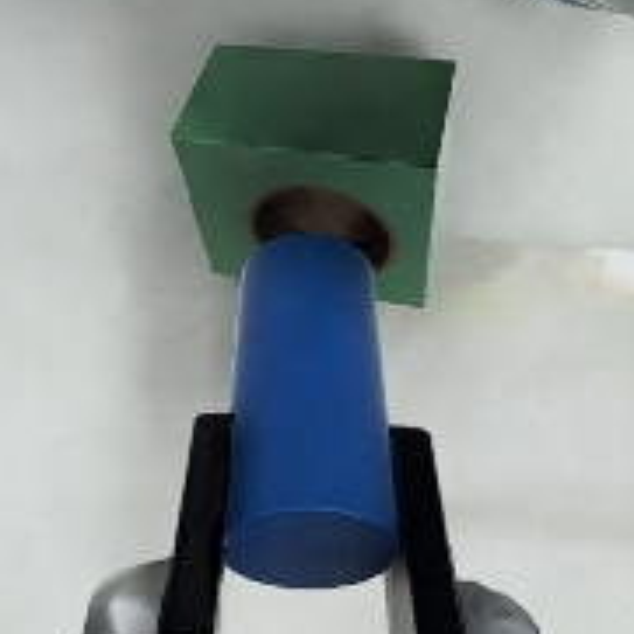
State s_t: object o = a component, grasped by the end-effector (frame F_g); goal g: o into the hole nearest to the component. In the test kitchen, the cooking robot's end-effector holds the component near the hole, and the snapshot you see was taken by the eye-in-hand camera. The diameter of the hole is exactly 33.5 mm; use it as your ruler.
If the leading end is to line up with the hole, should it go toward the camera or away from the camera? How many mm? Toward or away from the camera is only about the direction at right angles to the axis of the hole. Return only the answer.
3.6 mm away

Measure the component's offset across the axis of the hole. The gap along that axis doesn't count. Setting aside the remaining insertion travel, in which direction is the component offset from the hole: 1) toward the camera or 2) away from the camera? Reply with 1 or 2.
1

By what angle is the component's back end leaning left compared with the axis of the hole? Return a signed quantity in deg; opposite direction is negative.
-12

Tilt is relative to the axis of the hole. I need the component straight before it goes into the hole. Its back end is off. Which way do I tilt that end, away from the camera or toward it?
Away from the camera.
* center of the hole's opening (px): (320, 237)
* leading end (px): (306, 280)
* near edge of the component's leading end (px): (317, 231)
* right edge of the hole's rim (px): (388, 257)
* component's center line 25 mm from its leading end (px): (307, 372)
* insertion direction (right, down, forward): [0.28, -0.76, 0.59]
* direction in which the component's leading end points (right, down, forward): [0.05, -0.66, 0.75]
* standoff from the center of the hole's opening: 15.0 mm
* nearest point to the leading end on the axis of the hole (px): (305, 288)
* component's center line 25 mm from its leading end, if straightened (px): (277, 379)
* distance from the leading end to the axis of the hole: 3.6 mm
